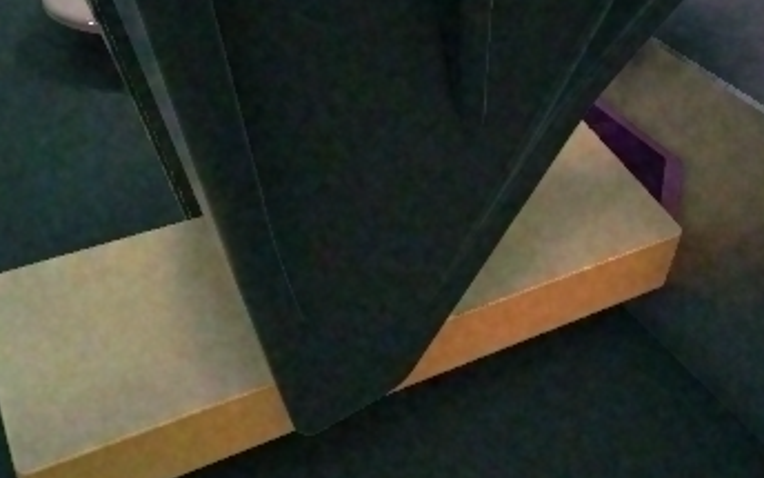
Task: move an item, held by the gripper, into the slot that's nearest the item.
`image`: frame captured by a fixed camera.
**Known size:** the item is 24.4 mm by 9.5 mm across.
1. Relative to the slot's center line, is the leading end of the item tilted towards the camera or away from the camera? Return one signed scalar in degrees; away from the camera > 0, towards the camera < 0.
1

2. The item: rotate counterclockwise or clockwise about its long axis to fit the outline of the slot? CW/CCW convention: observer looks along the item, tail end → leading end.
Counterclockwise

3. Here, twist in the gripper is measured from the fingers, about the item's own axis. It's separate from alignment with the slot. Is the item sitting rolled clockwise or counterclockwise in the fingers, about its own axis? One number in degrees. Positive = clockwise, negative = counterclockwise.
11

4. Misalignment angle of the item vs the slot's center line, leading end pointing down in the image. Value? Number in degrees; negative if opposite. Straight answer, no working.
-1

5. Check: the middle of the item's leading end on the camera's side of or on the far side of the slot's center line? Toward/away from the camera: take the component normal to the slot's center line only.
Camera's side

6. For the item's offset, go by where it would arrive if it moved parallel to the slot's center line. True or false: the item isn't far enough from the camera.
True
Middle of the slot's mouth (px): [601, 147]
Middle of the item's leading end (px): [619, 194]
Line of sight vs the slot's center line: 58 degrees
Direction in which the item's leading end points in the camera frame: [0.86, -0.23, 0.45]

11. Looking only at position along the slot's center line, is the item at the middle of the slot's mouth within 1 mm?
Yes
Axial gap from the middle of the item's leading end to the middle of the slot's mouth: 0.8 mm
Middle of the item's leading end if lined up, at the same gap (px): [596, 149]
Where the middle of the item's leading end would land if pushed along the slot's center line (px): [624, 192]
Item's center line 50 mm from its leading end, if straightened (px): [245, 311]
